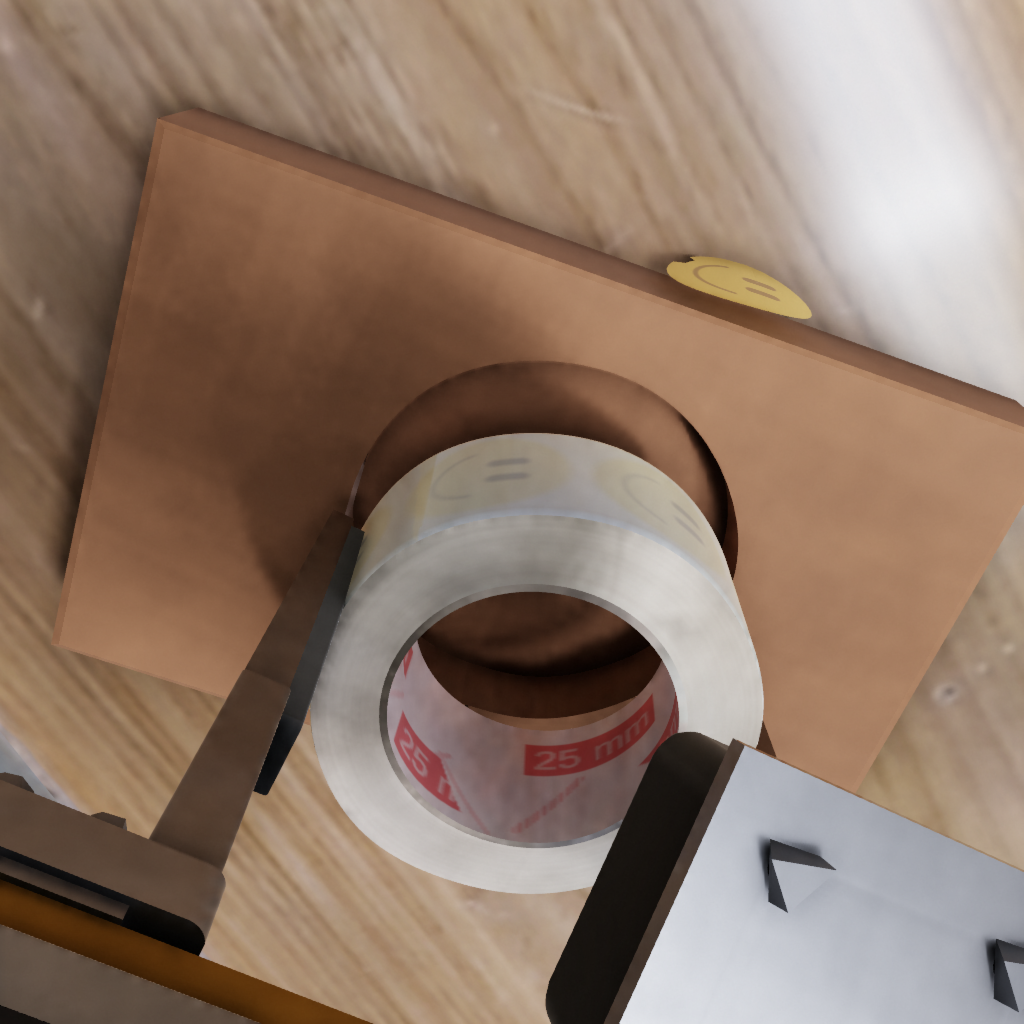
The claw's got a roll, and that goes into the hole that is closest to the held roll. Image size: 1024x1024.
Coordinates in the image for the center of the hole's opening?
[535, 551]
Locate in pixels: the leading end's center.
[533, 615]
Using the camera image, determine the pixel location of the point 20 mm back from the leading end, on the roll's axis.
[530, 681]
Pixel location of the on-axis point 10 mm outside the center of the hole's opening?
[533, 576]
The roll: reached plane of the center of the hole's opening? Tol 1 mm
No
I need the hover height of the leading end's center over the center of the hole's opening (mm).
14.1
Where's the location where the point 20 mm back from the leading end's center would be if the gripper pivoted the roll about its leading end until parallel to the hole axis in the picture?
[528, 678]
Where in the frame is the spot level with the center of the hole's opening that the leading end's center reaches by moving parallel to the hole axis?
[535, 577]
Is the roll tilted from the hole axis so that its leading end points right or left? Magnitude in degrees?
1° left
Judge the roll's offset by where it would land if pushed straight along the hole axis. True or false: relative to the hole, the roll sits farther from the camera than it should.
True
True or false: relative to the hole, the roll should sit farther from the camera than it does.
False
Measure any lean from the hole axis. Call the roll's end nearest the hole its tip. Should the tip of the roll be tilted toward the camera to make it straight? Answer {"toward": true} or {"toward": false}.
{"toward": false}
